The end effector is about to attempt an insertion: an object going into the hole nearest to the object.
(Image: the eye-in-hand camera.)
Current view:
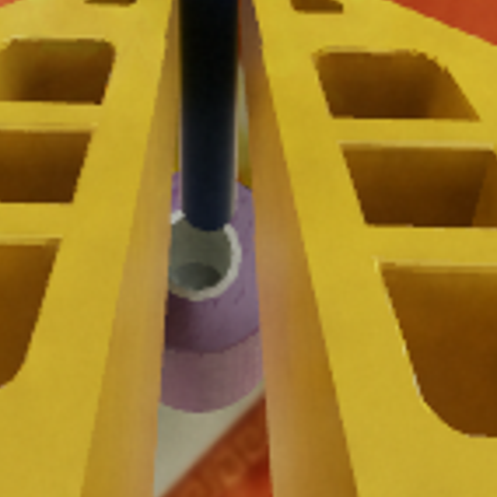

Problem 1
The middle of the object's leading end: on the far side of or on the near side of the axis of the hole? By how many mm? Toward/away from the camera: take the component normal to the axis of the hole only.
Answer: 2.5 mm to the near side

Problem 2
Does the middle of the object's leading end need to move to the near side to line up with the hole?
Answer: No

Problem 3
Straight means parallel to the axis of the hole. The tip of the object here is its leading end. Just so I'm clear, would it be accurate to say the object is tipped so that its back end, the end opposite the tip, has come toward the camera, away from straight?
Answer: No
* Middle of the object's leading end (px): [207, 208]
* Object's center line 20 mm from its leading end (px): [208, 86]

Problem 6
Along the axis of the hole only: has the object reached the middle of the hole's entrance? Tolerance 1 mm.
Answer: No
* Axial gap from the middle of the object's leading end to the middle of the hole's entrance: 13.3 mm
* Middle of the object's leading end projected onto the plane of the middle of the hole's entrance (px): [207, 271]
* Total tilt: 5°
